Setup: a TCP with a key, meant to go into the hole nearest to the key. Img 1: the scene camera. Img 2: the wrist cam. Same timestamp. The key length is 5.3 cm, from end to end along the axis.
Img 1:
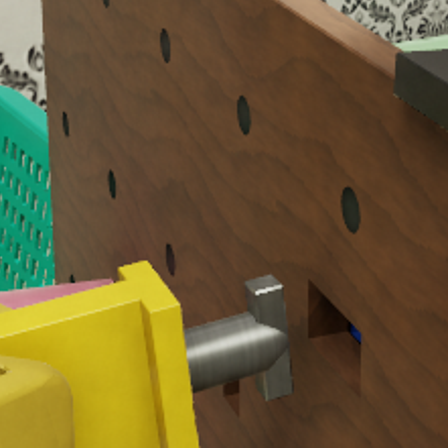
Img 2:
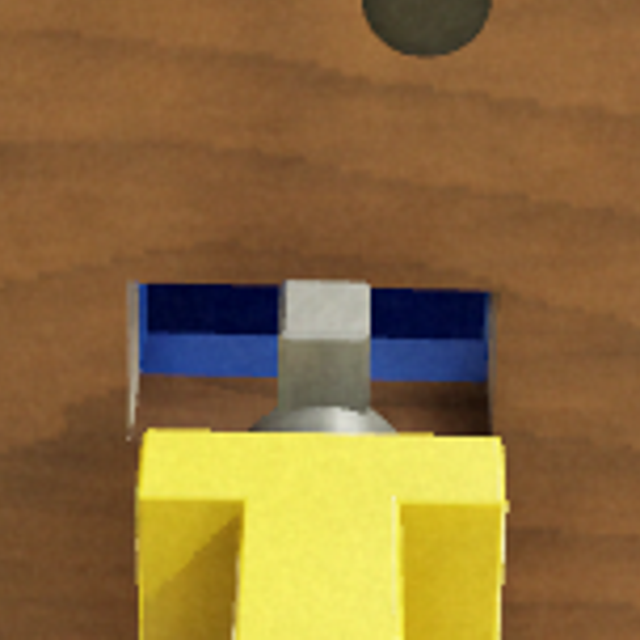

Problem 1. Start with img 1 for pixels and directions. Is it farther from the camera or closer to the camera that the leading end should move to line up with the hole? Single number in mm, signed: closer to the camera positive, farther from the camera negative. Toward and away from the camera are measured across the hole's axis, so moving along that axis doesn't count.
-2
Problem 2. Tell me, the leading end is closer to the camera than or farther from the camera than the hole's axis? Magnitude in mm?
2 mm closer
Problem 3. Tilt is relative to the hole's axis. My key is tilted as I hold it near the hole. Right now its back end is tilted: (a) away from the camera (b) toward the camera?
a
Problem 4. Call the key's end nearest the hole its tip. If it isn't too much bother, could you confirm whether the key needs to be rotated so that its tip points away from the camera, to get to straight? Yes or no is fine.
Yes
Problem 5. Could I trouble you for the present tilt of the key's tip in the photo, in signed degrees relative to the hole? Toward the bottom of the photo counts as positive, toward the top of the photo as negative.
-5.1°
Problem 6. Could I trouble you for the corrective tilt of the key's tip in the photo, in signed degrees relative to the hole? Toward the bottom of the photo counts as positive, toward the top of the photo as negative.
+5.1°
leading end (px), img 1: [283, 333]
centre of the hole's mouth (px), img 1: [334, 336]
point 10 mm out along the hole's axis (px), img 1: [263, 350]
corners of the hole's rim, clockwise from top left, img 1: [309, 279], [361, 334], [360, 396], [308, 337]
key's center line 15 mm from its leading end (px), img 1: [173, 366]
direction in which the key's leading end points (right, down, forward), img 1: [0.89, -0.20, 0.40]
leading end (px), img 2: [323, 418]
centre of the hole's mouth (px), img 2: [312, 366]
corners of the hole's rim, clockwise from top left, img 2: [129, 284], [498, 292], [490, 447], [131, 438]
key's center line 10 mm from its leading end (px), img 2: [320, 573]
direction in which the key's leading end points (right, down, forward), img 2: [0.02, -0.48, 0.88]
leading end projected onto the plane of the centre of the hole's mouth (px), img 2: [325, 329]
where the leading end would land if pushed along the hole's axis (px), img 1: [336, 323]
